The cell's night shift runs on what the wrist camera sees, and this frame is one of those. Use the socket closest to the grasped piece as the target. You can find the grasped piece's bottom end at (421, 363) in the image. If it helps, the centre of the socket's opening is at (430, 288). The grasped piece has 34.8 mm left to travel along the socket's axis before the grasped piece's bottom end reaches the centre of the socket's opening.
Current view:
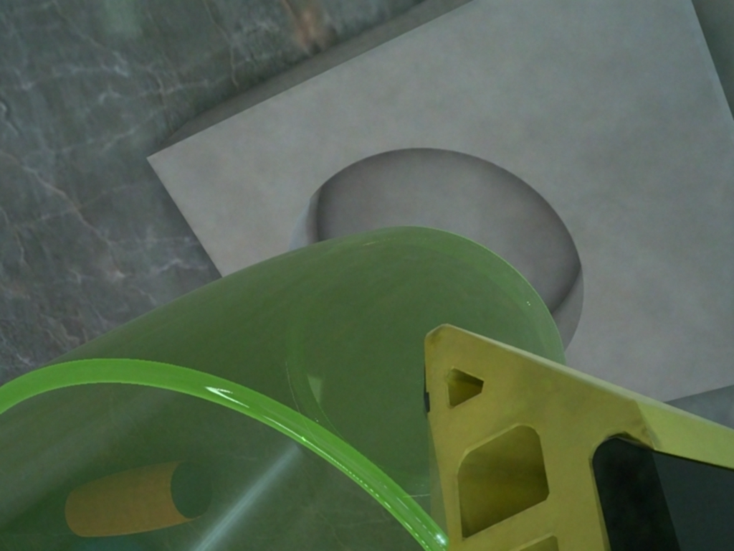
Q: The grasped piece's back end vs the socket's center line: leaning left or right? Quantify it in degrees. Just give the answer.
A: Left, 10 degrees
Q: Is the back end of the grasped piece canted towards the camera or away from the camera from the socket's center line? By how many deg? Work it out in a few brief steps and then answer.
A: Leading end at (421, 363)
50 mm back along its center line: (326, 492)
If it were straight, that would be at (369, 541)
The difference has a component of 27.4 px towards the camera
At about 4.28 px/mm, that's 27.4 / 4.28 = 6.4 mm
Its back end leans asin(6.4 / 50) = 7° that way, so its leading end points away from the camera
So: Towards, 7 degrees
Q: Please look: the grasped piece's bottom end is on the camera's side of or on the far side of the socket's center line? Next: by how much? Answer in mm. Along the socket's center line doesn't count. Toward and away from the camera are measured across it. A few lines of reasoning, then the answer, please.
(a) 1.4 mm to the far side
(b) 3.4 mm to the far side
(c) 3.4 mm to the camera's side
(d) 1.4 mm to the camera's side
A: Leading end at (421, 363), socket at (430, 288)
Gap along the axis ≈ 34.8 mm
Pushed straight in, it lands at (446, 280)
Its miss has a component of 11.6 px towards the camera
Scale that way ≈ 3.45 px/mm
Offset = 11.6 / 3.45 = 3.4 mm
So: c
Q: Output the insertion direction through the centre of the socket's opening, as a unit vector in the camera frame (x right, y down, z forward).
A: [0.22, -0.50, 0.84]
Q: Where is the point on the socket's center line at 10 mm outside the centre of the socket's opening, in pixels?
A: (423, 309)
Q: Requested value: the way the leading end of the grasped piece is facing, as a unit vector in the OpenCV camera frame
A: [0.36, -0.33, 0.87]
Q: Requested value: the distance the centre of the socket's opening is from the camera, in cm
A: 21.5 cm
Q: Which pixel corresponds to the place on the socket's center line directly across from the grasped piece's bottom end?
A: (403, 370)
